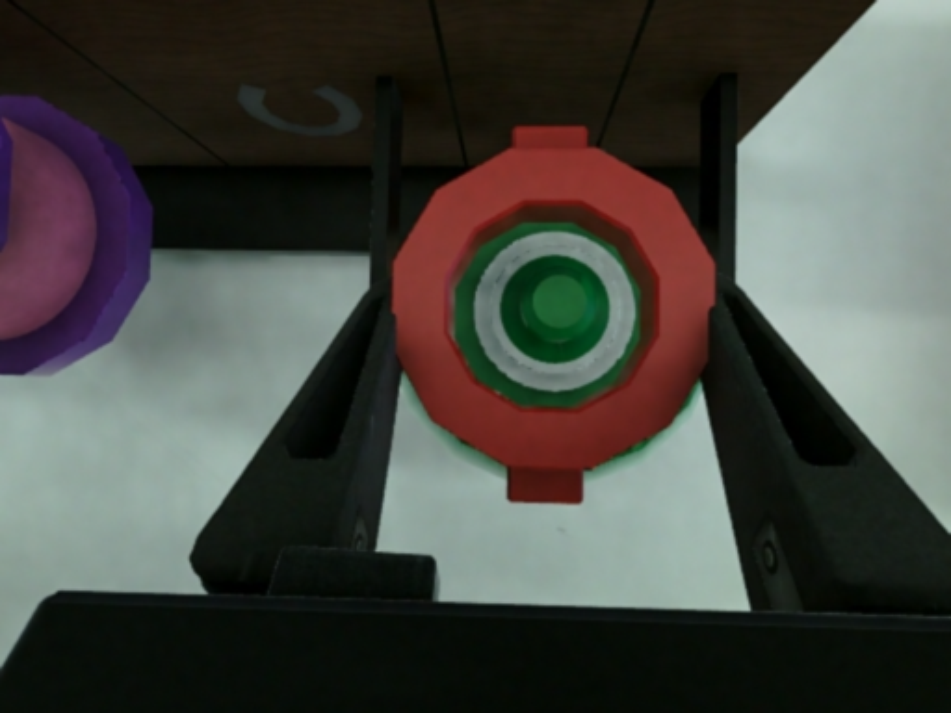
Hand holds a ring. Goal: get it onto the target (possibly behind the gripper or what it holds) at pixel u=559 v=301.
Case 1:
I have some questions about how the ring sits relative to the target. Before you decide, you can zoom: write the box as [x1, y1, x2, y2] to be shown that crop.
[300, 60, 800, 560]
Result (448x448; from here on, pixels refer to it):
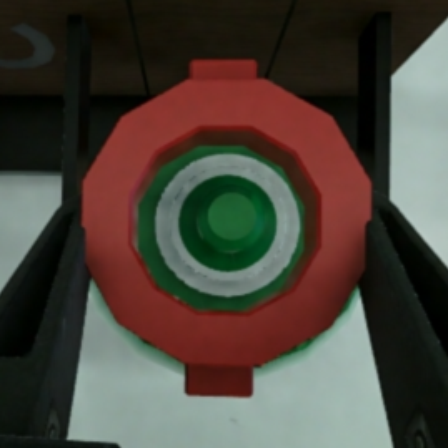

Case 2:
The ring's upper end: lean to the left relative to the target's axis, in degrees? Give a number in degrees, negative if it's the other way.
0

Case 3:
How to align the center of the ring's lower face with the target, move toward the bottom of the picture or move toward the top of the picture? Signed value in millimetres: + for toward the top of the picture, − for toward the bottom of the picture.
6.4
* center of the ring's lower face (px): (219, 227)
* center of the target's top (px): (232, 216)
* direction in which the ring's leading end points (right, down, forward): [0.06, 0.05, 1.00]

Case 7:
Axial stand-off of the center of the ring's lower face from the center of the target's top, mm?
Hard to tell from nearly end-on: probably 24 to 40 mm. A side view would help.
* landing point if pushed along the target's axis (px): (214, 237)
